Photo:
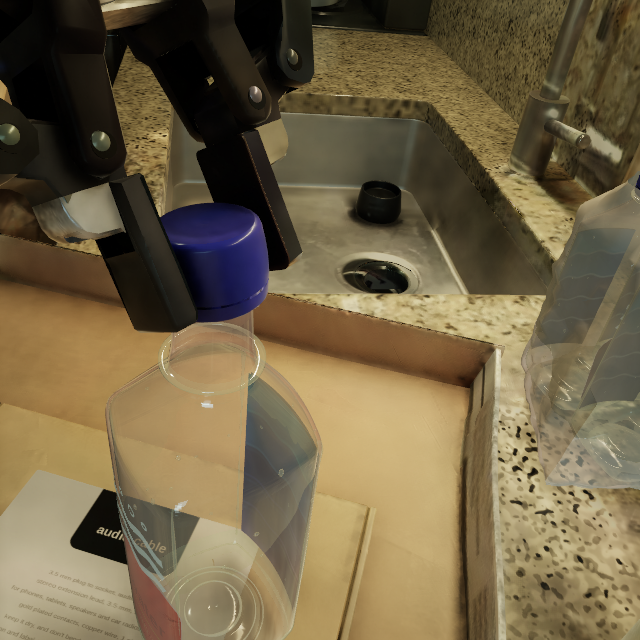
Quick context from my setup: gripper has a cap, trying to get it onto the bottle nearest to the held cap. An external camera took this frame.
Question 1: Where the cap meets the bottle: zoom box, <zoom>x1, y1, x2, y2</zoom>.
<zoom>100, 180, 280, 360</zoom>
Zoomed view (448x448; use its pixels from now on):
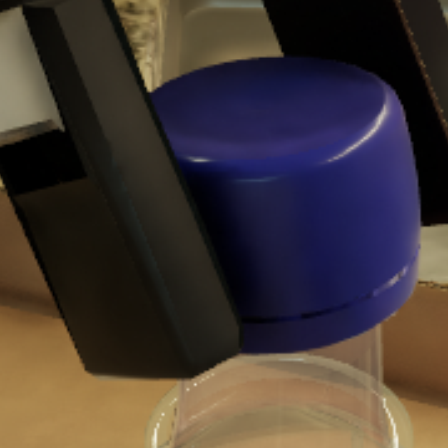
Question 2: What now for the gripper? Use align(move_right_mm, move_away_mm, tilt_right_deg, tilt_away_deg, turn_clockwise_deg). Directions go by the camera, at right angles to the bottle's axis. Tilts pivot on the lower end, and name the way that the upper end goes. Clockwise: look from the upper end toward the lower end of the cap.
align(-0.5, 0.5, 6, -6, 0)
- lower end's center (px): (285, 284)
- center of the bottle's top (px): (281, 315)
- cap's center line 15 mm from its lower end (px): (269, 162)
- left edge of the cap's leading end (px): (149, 296)
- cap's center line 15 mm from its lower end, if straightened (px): (286, 169)
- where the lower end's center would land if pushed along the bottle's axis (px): (285, 317)
